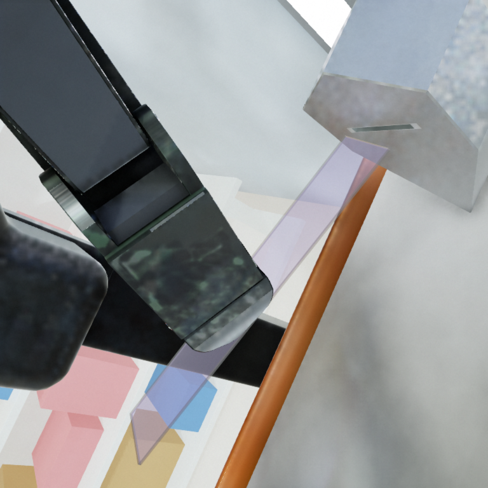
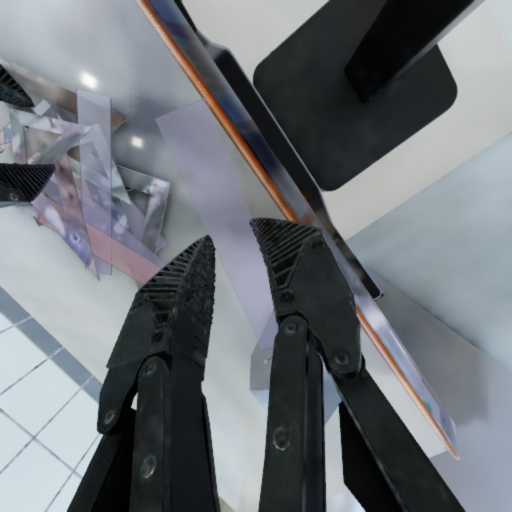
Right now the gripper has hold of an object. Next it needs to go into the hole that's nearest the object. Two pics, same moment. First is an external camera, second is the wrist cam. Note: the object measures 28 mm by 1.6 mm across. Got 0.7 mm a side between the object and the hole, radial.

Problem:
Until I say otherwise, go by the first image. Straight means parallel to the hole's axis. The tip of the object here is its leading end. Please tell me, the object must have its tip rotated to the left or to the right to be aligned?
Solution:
To the left.

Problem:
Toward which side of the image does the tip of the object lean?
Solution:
Right

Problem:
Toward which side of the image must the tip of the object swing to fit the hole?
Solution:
Left

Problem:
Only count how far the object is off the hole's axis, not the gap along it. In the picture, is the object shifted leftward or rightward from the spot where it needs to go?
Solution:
It's shifted leftward.

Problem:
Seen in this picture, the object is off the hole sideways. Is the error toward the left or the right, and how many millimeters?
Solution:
Toward the left, 3 mm

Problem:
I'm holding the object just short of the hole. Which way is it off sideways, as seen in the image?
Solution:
Left.

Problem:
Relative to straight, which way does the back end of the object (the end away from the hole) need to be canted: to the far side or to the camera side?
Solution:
Camera side

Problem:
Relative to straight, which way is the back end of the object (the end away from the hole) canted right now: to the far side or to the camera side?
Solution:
Far side
